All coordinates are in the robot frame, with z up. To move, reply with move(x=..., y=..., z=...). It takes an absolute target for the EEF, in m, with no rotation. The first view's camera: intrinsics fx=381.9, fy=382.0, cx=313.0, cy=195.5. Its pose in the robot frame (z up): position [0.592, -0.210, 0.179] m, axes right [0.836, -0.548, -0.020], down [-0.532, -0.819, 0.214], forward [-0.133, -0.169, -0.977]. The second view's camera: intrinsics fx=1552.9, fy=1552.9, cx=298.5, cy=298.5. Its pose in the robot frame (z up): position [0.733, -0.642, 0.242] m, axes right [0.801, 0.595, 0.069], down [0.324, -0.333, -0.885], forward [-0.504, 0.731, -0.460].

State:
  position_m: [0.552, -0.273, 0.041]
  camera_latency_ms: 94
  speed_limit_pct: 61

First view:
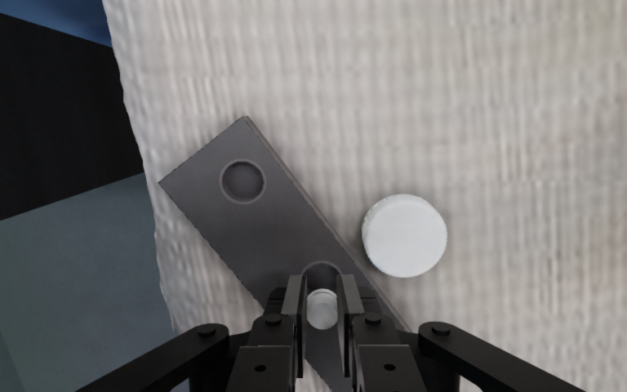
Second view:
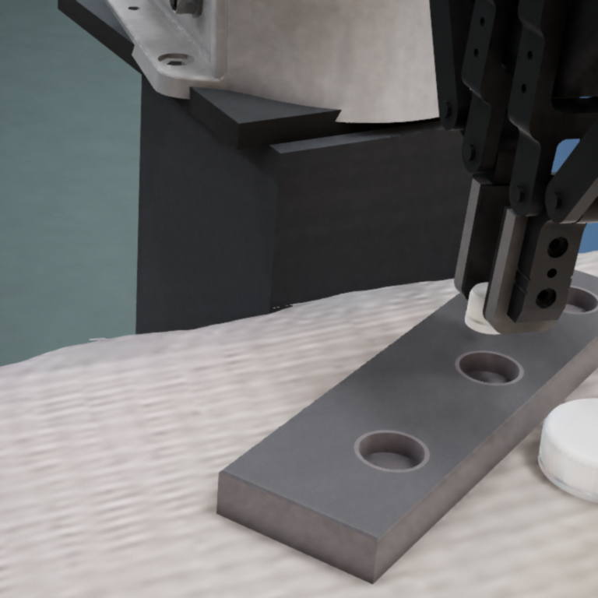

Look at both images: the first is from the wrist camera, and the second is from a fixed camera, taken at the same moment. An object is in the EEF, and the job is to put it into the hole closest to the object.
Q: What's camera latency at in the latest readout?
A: 94 ms
